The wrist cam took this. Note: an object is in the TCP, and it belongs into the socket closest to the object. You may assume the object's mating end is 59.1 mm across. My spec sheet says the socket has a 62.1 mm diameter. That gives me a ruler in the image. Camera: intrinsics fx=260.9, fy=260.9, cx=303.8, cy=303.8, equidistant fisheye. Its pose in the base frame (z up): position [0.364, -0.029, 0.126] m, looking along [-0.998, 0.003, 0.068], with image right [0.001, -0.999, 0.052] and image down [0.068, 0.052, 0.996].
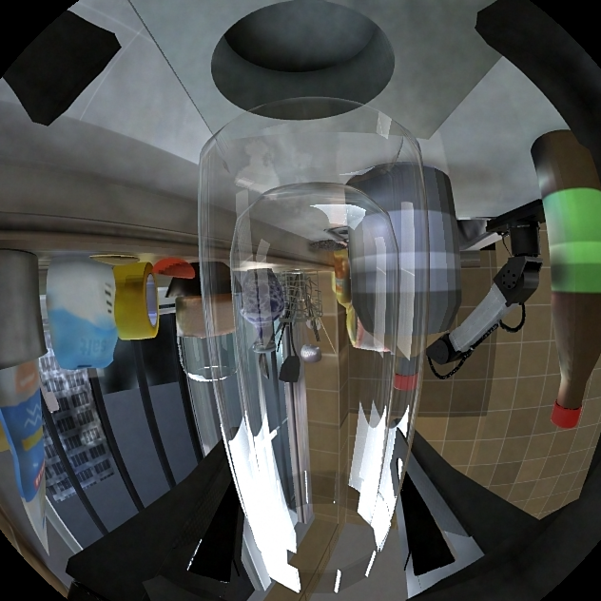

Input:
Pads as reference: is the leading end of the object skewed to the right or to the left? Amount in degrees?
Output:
0 degrees
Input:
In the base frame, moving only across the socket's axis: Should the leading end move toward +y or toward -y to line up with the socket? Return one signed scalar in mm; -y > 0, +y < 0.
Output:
0.1
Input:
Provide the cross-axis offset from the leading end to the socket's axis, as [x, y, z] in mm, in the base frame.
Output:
[-2.7, -0.1, 0.0]
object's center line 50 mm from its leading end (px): (316, 327)
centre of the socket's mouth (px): (303, 72)
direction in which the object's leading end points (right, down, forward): [-0.04, -0.99, -0.16]
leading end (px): (309, 148)
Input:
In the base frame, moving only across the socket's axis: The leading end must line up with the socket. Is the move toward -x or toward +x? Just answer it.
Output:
-x
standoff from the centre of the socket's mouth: 35.4 mm
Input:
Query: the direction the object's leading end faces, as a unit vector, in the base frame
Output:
[0.09, -0.02, -1.00]
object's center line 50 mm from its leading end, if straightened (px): (320, 330)
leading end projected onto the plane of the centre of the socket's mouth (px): (303, 67)
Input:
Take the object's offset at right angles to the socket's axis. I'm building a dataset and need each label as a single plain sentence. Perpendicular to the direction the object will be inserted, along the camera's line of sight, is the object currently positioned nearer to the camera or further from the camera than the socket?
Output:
It is positioned nearer to the camera.
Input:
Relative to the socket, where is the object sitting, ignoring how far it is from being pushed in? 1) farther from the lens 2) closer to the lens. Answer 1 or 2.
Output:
2
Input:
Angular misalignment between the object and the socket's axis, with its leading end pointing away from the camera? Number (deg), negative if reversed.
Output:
-5
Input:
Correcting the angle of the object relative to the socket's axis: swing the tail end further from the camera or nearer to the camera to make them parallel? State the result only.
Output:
nearer
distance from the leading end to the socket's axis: 2.7 mm
